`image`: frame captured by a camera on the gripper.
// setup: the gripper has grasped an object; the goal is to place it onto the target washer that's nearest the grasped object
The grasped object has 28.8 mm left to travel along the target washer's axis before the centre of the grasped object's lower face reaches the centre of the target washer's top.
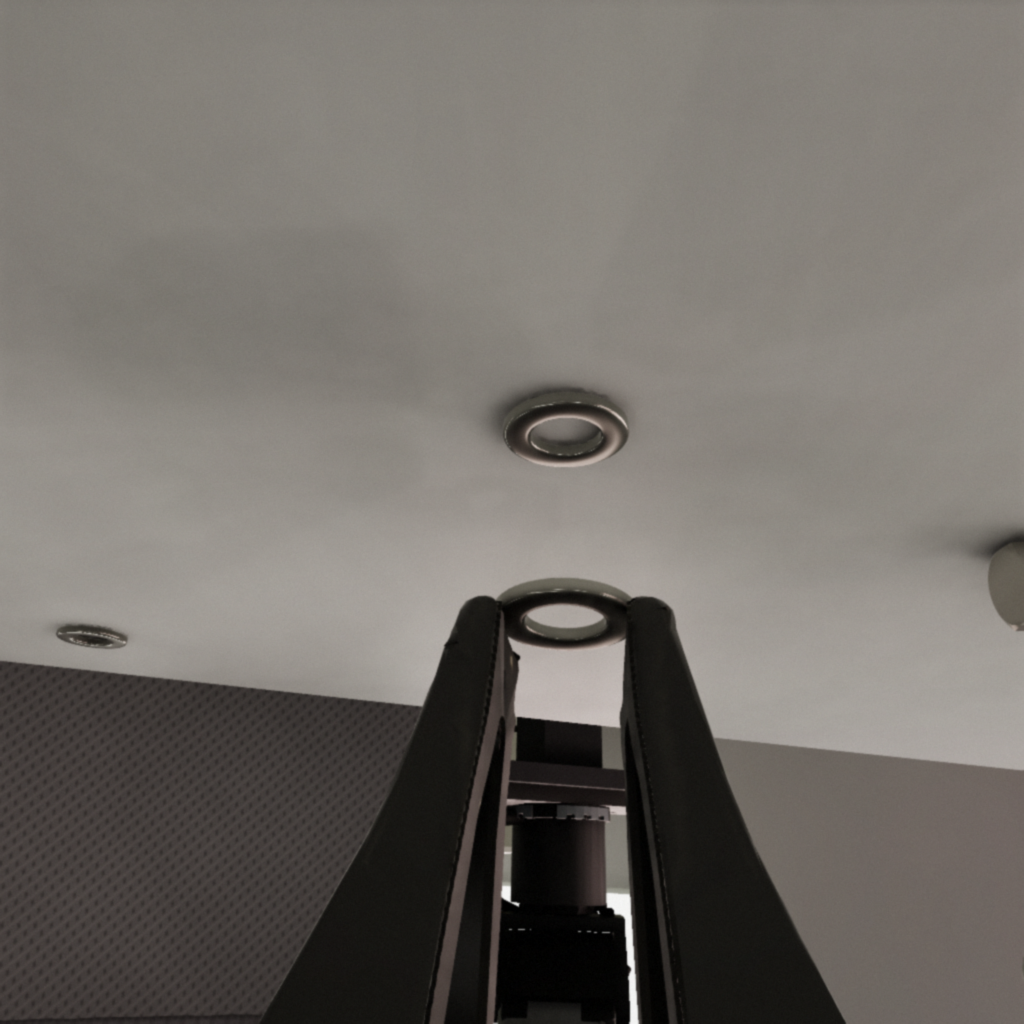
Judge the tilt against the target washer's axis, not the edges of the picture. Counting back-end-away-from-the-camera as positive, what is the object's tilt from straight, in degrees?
-7.3 degrees
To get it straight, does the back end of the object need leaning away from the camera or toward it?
Away from the camera
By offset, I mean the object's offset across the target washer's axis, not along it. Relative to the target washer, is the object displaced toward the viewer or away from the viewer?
Toward the viewer
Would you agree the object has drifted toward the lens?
Yes
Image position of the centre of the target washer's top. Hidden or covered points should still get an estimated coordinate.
(565, 438)
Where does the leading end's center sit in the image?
(565, 610)
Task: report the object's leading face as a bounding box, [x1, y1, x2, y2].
[493, 577, 638, 639]
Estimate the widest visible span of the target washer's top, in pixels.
127
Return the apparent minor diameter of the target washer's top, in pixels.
66
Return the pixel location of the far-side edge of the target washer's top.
(565, 469)
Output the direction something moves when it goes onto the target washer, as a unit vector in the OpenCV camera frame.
[0.02, -0.90, 0.43]
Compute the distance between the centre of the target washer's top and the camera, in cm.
11.7 cm
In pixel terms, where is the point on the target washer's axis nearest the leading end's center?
(567, 616)
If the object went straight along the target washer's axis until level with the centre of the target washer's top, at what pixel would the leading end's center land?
(563, 429)
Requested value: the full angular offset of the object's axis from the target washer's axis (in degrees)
7.5
